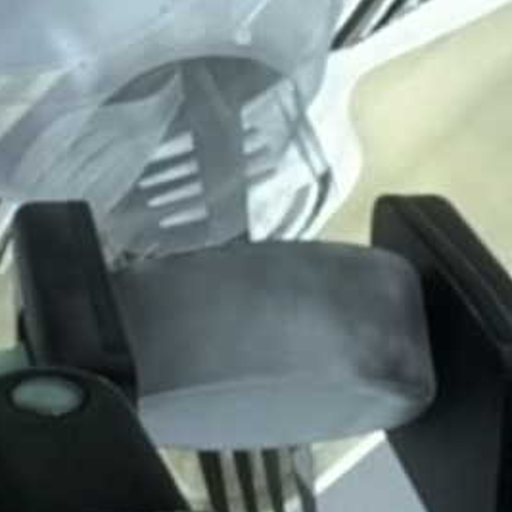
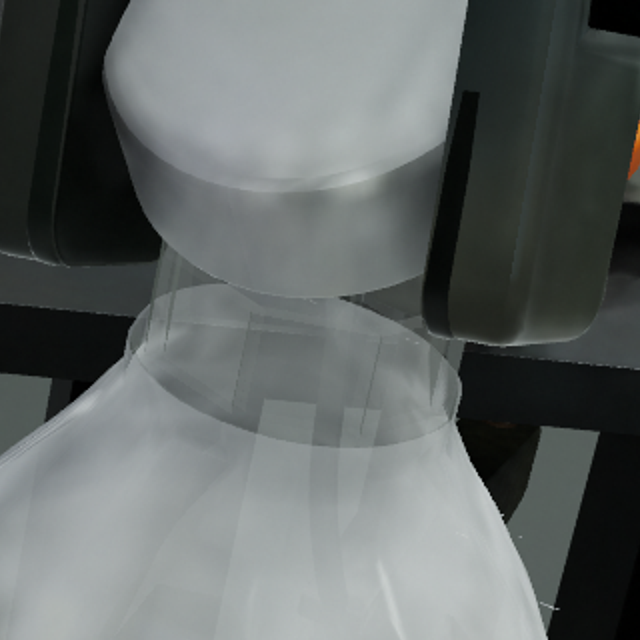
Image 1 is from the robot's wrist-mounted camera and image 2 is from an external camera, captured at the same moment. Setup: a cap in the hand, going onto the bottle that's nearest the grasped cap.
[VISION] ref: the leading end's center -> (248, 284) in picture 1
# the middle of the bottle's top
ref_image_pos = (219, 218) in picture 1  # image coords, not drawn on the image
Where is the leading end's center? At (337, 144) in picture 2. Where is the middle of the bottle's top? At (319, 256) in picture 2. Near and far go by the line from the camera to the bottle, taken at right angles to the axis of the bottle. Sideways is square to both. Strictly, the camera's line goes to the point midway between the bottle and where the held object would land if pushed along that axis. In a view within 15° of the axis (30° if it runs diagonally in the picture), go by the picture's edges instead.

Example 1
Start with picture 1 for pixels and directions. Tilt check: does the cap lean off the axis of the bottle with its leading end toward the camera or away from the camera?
Toward
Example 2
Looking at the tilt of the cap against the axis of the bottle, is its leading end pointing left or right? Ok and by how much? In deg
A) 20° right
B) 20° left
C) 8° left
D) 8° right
A
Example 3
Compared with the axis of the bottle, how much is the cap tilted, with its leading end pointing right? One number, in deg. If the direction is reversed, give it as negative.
20
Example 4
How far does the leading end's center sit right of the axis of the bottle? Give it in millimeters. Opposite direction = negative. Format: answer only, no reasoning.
-0.4
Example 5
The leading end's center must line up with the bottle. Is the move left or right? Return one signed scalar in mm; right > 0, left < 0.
0.4
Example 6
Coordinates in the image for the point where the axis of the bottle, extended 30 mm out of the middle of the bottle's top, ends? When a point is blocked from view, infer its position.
(343, 463)
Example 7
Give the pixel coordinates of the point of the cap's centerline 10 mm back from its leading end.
(260, 396)
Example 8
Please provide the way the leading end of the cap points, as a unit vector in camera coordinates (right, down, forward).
[-0.03, -0.91, 0.42]
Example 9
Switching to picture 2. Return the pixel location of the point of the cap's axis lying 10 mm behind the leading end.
(314, 49)
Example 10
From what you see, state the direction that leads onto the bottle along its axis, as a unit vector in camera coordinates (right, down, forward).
[-0.23, 0.84, 0.49]
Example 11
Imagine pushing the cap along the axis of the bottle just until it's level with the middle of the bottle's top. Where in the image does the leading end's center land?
(313, 255)
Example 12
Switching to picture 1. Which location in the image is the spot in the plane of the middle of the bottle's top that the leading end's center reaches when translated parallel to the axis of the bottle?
(215, 219)
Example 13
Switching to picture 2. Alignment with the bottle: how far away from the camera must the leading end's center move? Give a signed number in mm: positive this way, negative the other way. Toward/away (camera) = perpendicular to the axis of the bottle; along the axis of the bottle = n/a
0.0
